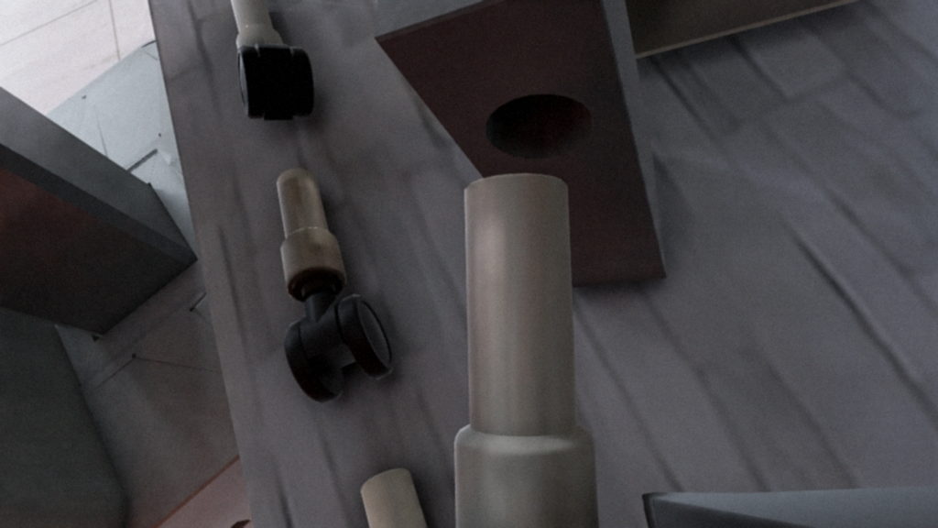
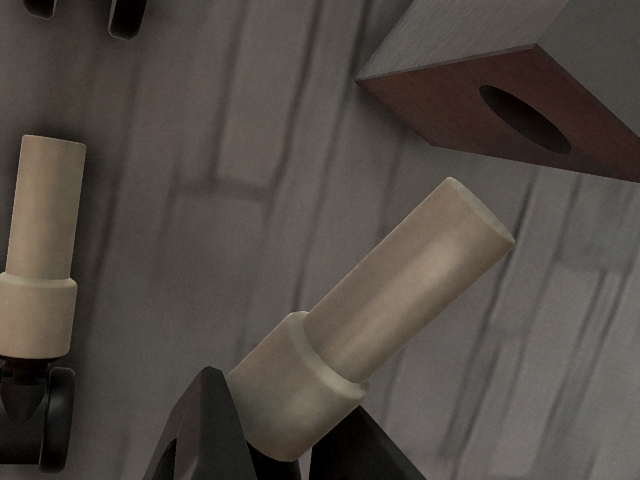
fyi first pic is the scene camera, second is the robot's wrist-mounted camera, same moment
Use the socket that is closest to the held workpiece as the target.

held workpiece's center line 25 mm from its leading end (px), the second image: (377, 308)
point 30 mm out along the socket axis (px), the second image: (421, 252)

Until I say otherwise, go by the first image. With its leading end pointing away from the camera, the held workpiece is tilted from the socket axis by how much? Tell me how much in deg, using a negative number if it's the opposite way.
-15

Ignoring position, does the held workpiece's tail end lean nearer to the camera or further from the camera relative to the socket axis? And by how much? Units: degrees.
15° further

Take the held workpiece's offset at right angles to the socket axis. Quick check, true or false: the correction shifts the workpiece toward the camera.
False

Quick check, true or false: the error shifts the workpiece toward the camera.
True
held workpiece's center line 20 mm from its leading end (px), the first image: (519, 317)
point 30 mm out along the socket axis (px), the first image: (543, 281)
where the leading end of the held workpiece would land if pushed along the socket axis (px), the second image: (553, 119)
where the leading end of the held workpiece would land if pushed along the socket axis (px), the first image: (514, 89)

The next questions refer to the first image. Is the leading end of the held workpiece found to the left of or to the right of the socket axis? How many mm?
4.1 mm left

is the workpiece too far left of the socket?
yes
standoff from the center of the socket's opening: 18.4 mm
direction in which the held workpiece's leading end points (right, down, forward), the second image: [0.67, -0.68, -0.29]
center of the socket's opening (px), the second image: (524, 120)
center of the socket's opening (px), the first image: (538, 129)
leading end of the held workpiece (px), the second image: (483, 209)
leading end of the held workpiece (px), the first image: (515, 186)

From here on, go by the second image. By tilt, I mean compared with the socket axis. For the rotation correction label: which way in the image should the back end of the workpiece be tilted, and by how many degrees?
Right, 8°

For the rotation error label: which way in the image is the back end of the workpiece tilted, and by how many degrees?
Left, 8°
